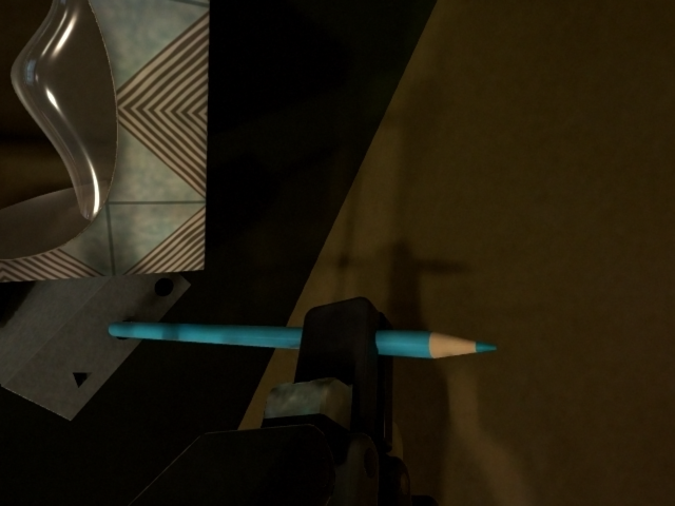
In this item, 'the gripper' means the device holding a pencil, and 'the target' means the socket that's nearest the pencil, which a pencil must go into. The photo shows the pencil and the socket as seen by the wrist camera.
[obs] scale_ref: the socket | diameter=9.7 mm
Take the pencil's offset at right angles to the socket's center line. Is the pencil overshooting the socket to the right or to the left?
left
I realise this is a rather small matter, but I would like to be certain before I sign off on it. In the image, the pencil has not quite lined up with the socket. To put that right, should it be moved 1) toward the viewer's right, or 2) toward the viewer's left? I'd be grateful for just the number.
1
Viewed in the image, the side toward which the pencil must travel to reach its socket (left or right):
Right
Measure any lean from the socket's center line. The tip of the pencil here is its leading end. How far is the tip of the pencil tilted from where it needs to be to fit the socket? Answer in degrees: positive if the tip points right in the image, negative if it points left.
-12°
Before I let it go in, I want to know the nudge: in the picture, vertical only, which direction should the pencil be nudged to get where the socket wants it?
Down
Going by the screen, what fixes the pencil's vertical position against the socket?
Bring it lower
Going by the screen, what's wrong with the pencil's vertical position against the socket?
It's high
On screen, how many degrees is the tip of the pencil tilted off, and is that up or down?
11°, down
